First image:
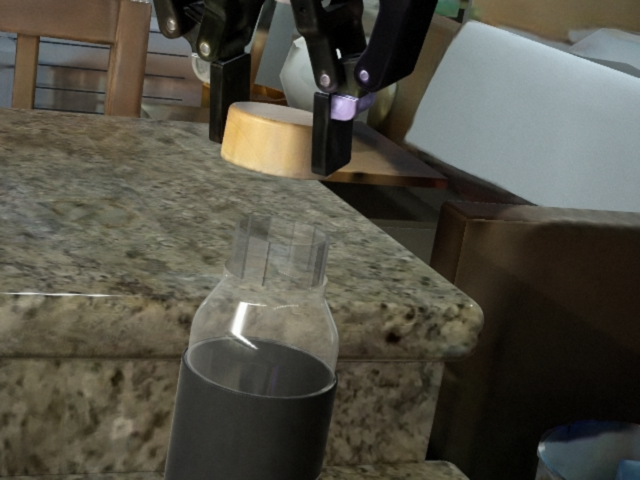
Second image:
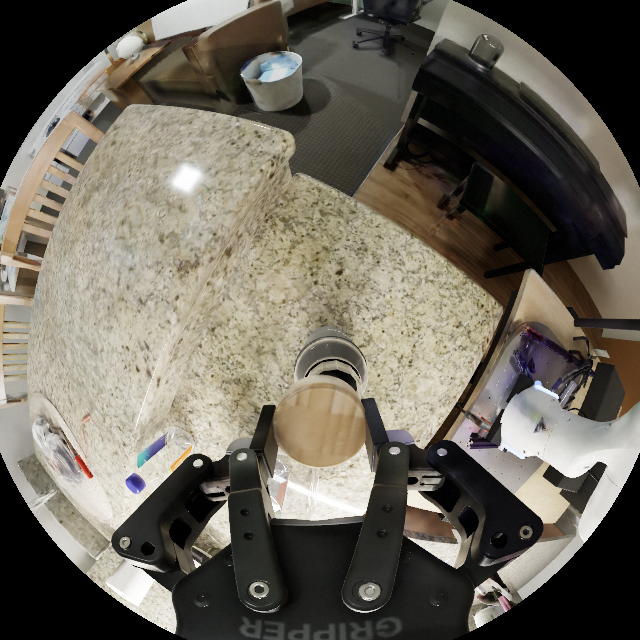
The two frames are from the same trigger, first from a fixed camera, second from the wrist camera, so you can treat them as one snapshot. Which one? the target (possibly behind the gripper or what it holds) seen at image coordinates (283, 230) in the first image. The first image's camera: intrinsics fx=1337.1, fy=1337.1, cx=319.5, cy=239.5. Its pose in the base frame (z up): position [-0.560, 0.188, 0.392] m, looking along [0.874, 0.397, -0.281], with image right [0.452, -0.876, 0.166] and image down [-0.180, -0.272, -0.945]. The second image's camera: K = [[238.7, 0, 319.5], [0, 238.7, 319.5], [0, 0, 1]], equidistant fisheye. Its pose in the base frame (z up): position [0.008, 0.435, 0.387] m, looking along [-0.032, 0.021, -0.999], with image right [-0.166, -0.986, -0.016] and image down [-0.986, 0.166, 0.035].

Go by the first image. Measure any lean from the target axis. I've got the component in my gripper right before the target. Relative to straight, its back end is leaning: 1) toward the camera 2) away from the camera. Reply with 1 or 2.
2
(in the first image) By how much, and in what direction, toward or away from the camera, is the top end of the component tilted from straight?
3° away from the camera
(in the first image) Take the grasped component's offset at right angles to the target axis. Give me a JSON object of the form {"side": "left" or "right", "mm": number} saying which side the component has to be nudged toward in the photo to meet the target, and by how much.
{"side": "right", "mm": 7.7}
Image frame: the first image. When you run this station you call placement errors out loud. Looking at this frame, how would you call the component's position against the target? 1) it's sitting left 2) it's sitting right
1
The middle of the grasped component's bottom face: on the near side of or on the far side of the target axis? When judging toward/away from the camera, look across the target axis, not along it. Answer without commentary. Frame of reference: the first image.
far side
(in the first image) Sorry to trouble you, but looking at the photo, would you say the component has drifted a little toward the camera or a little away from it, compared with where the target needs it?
away
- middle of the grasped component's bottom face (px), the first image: (275, 165)
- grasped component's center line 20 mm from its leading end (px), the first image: (284, 121)
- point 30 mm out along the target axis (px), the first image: (293, 165)
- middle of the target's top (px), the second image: (333, 396)
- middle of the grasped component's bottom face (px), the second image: (321, 414)
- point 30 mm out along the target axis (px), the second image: (335, 413)
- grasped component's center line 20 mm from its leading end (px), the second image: (320, 428)
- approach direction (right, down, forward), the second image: [0.02, -0.03, 1.00]
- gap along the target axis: 27.7 mm
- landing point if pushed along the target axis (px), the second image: (321, 398)
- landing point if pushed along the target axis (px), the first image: (266, 225)
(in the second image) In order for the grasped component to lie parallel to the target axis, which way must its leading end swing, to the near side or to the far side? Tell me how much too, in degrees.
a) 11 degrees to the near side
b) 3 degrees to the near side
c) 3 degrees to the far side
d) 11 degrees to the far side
b
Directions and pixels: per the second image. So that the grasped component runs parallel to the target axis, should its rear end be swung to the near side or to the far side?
far side
